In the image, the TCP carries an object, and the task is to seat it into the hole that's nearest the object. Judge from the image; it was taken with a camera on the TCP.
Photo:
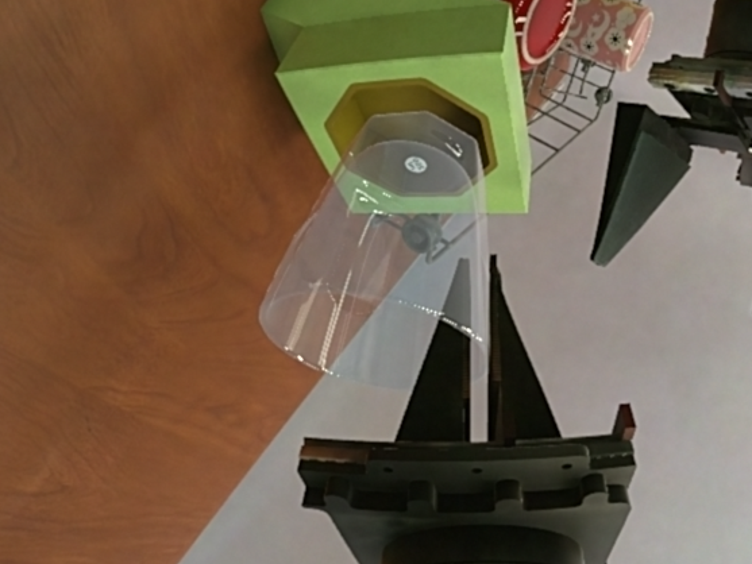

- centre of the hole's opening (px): (410, 145)
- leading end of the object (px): (416, 161)
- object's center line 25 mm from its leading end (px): (406, 203)
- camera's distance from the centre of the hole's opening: 24.0 cm

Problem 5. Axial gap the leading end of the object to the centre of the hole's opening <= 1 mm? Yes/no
no
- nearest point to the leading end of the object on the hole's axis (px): (406, 159)
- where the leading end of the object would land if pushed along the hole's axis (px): (420, 147)

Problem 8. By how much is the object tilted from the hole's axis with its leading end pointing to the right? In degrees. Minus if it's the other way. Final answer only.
0

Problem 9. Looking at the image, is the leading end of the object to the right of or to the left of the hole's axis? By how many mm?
right, 4.9 mm

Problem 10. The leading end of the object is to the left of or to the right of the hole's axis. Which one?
right

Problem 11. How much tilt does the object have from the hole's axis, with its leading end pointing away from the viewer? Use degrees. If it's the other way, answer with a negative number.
4

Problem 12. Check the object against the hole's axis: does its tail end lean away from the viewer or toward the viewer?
toward
